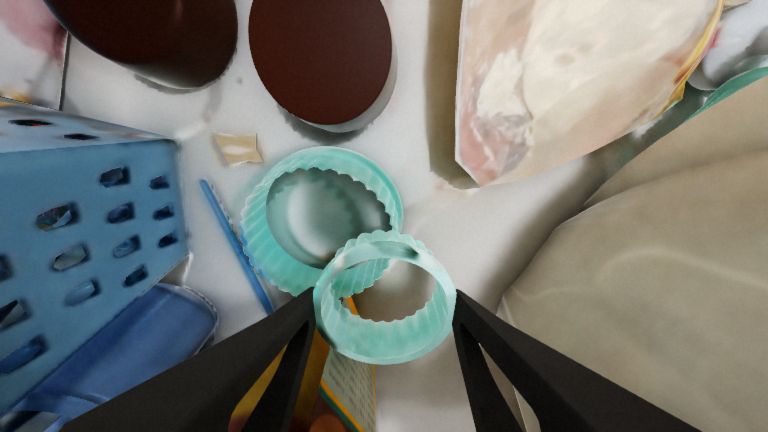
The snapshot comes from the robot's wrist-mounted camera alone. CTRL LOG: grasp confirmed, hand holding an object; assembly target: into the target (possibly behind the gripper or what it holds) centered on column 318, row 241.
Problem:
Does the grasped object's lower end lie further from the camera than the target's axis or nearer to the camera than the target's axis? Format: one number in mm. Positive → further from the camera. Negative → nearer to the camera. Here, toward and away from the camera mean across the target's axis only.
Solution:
15.4
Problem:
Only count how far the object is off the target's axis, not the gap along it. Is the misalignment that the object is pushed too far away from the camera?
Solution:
Yes
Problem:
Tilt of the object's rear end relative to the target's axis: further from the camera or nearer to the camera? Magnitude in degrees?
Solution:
0°
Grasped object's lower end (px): (384, 280)
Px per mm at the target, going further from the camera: 1.7
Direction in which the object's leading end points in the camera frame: [-0.01, -0.37, 0.93]
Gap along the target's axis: 1.6 mm
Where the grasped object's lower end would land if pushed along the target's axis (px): (384, 278)
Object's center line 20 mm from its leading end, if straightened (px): (384, 306)
